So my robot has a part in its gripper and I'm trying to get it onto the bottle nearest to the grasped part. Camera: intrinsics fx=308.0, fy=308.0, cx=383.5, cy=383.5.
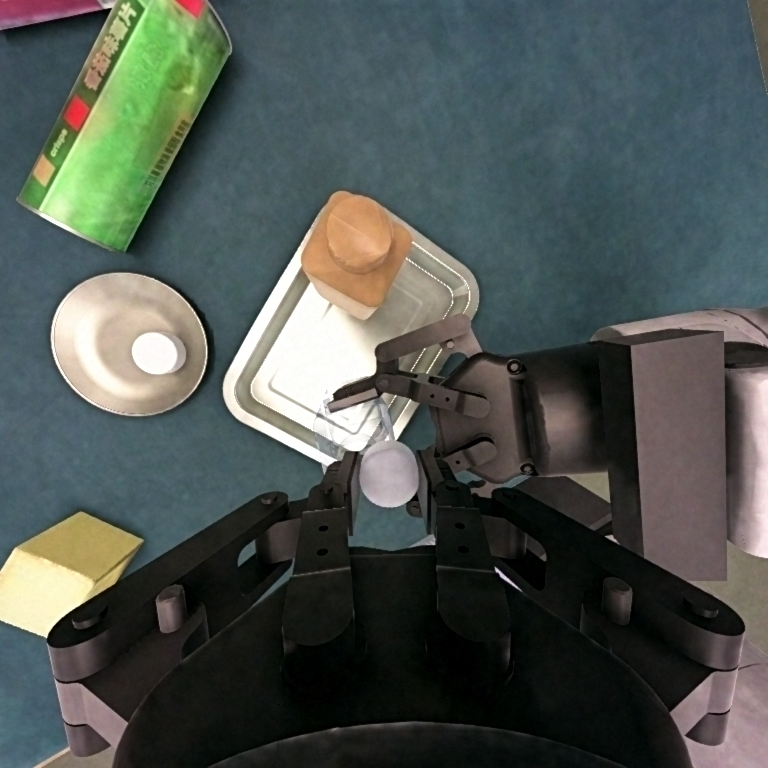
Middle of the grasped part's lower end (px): (389, 467)
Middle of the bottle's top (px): (358, 451)
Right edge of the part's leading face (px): (416, 461)
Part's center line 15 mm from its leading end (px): (389, 478)
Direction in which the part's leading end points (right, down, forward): [0.00, -0.09, 1.00]
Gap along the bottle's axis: 23.1 mm
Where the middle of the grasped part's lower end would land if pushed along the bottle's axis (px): (383, 451)
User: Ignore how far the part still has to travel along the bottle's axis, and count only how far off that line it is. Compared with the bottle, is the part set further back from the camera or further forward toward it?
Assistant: Further back
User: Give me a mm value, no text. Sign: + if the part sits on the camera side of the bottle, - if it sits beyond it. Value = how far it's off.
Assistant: -3.7
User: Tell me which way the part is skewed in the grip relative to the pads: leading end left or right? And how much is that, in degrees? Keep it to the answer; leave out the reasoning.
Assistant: 0°
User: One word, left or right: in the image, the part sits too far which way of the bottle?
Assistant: right
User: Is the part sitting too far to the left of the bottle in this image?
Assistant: No
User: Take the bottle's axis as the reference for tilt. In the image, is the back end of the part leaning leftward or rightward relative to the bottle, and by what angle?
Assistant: Leftward, 6°
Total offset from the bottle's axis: 15.1 mm
